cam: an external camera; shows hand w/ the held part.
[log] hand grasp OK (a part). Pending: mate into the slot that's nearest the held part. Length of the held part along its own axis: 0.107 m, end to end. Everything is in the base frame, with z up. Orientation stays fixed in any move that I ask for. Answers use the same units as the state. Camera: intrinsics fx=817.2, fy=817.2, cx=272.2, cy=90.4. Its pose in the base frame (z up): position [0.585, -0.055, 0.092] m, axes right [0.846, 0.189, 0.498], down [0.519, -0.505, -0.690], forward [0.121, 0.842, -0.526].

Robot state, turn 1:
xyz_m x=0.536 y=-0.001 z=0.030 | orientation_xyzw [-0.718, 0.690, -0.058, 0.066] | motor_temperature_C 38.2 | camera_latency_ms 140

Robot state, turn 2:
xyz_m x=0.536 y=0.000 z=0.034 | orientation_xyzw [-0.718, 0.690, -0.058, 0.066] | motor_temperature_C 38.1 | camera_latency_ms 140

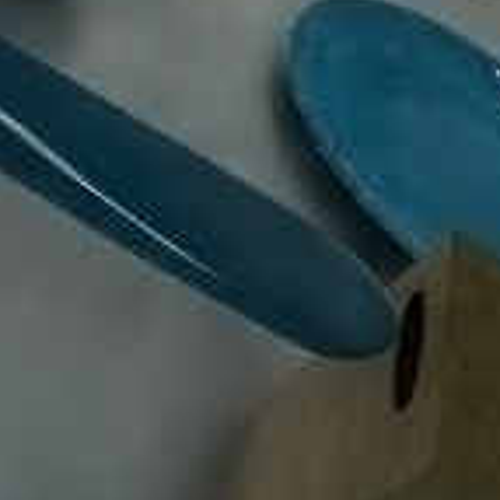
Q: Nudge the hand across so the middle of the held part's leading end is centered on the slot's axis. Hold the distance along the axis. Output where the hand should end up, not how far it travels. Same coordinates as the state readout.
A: x=0.536 y=0.002 z=0.032

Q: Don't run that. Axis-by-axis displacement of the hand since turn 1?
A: x=0.000 y=0.001 z=0.004
